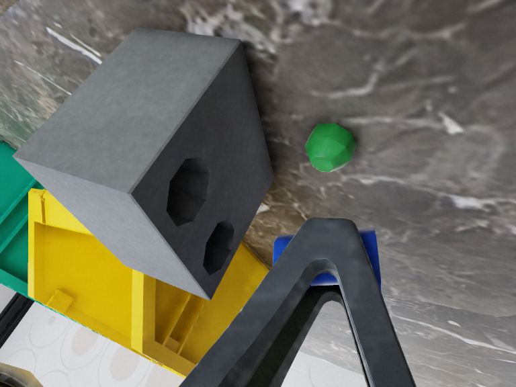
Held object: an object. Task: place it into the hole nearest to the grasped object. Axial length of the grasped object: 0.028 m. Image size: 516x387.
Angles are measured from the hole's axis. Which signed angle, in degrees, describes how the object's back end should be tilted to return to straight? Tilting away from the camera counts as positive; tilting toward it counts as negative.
-3.3°

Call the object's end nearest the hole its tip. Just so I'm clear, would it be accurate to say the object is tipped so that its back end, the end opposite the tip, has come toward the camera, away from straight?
No

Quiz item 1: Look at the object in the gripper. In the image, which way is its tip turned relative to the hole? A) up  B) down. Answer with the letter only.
B

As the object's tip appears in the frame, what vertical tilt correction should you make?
Tip tilted up

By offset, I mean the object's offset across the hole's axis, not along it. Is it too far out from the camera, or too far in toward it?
Too far in toward the camera, 5.3 mm.

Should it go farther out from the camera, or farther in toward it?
Farther out from the camera, 5.3 mm.

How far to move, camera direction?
5.3 mm away from the camera.
